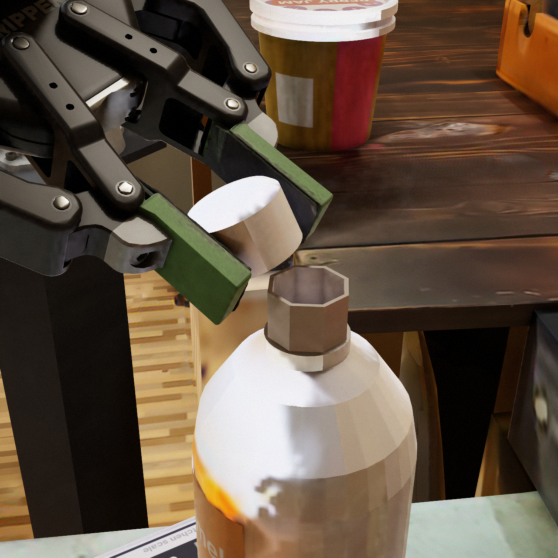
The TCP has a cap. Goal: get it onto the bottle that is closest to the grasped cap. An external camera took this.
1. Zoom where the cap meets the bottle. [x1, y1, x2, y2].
[80, 80, 420, 420]
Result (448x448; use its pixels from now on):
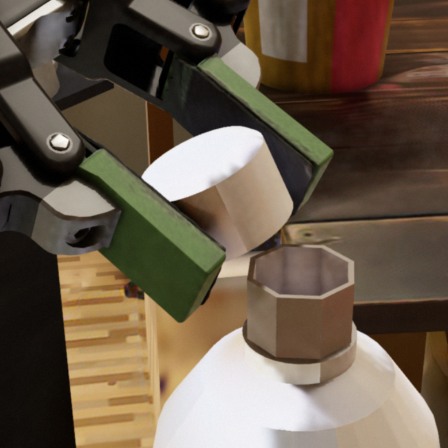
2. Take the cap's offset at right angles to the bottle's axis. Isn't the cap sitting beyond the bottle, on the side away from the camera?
Yes
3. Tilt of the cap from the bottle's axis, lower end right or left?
right
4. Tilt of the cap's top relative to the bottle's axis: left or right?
left
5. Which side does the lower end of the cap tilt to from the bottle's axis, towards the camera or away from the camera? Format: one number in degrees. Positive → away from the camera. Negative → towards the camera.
-2
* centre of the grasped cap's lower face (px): (230, 229)
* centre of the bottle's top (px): (301, 270)
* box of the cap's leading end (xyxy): [169, 192, 293, 269]
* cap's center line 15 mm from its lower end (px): (205, 177)
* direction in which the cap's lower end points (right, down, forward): [0.39, 0.81, 0.43]
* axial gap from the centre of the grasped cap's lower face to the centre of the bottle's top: 8.3 mm
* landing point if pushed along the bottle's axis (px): (231, 258)
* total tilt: 23°
